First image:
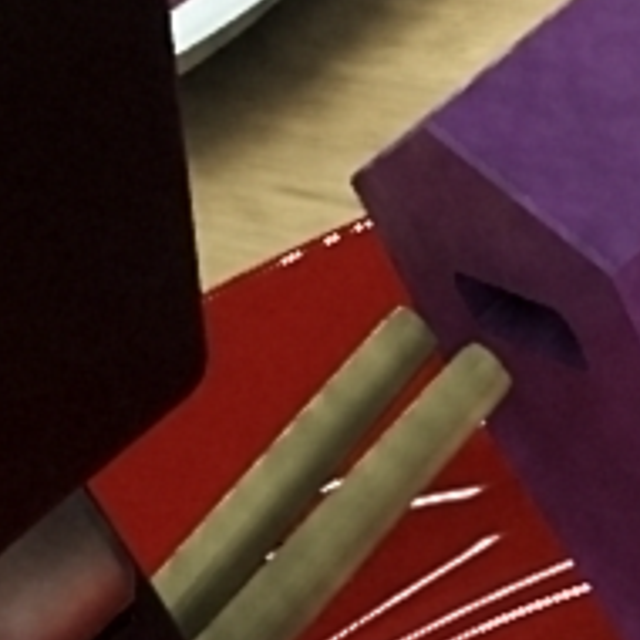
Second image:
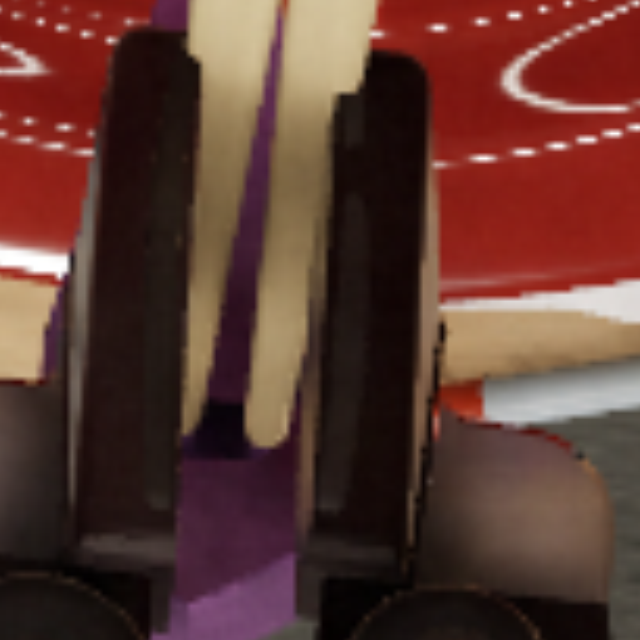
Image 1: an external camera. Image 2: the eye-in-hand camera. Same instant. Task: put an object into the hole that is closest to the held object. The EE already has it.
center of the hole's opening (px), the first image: (519, 321)
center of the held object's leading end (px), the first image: (455, 344)
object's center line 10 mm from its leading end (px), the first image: (361, 452)
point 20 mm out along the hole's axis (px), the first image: (308, 505)
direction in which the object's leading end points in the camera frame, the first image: [0.62, -0.72, 0.30]
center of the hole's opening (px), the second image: (197, 428)
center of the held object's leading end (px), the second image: (223, 421)
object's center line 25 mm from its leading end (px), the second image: (244, 271)
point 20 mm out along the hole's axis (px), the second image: (206, 353)
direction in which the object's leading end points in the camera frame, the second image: [-0.12, 0.72, 0.68]
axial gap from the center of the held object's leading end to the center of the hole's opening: 4 mm
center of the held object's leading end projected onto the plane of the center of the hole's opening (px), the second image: (221, 435)
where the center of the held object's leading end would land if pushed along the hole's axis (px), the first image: (497, 307)
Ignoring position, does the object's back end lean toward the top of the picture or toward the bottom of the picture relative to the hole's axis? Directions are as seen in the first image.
down
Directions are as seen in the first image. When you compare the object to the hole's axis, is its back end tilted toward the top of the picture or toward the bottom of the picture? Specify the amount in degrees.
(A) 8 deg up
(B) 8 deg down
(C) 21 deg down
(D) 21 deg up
B
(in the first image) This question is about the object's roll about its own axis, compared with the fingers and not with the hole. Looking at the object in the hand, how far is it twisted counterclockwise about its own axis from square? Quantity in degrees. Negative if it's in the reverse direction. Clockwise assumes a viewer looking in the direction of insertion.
-5
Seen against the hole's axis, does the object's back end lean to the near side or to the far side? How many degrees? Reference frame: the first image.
6 deg to the far side
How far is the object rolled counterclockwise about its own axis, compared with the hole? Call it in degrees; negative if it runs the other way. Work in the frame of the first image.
-6
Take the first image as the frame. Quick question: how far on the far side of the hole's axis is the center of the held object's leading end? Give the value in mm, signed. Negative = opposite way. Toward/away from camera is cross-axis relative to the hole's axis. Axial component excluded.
1
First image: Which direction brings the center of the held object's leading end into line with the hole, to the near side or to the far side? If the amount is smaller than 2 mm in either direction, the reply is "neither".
neither
